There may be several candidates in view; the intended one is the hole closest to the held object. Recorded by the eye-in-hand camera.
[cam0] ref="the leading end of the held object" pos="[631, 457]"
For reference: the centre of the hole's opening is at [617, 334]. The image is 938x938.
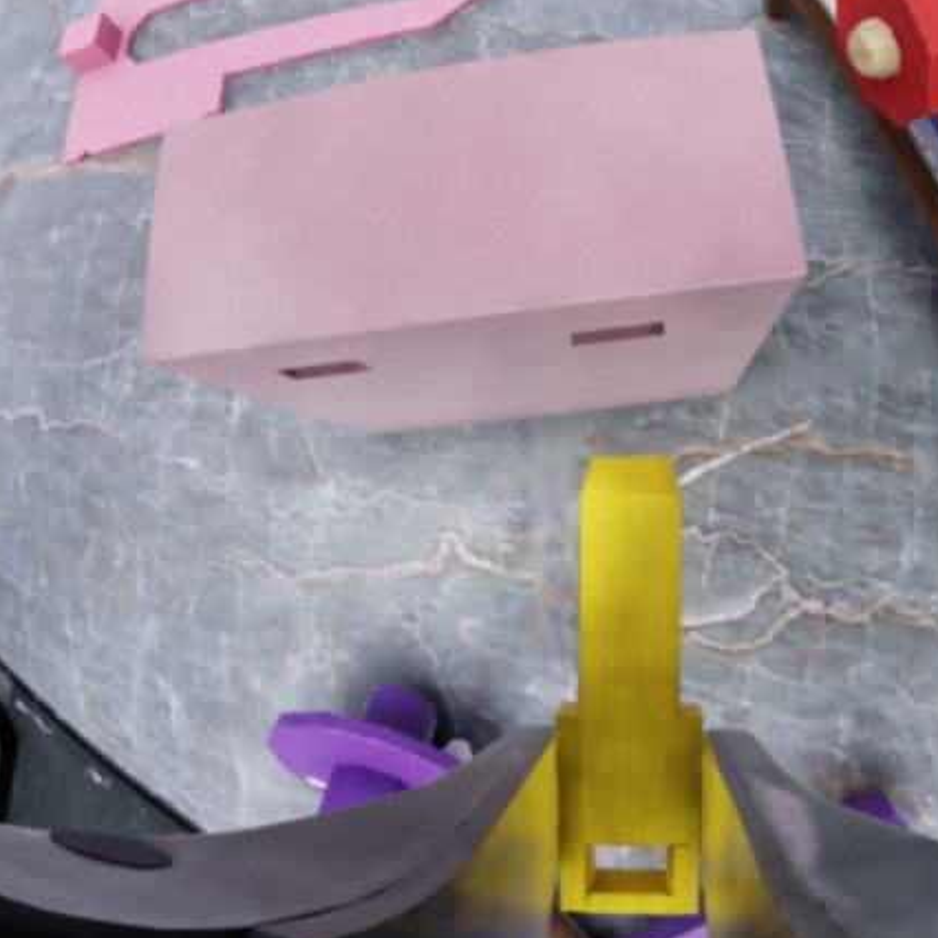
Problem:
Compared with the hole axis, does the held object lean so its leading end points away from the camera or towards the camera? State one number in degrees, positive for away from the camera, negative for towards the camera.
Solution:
-1
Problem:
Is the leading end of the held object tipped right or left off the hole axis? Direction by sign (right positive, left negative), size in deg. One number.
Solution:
7
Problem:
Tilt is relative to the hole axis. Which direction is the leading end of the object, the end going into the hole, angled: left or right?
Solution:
right
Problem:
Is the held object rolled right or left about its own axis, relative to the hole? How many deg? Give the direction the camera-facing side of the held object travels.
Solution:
1° left
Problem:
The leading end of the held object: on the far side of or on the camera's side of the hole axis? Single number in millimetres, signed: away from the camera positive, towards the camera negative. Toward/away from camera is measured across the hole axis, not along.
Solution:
-3.9
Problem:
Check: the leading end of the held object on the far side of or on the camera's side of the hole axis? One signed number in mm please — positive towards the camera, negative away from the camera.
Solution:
3.9
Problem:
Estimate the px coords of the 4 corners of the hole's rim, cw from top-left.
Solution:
[566, 334], [665, 321], [664, 334], [572, 346]
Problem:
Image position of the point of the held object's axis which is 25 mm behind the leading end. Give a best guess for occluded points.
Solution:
[630, 644]
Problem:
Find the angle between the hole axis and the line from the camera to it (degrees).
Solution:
77
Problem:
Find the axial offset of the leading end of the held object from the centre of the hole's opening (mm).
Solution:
17.7
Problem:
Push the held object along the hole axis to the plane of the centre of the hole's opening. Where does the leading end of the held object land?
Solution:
[615, 327]
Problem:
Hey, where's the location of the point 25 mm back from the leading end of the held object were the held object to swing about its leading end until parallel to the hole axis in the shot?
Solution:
[655, 643]
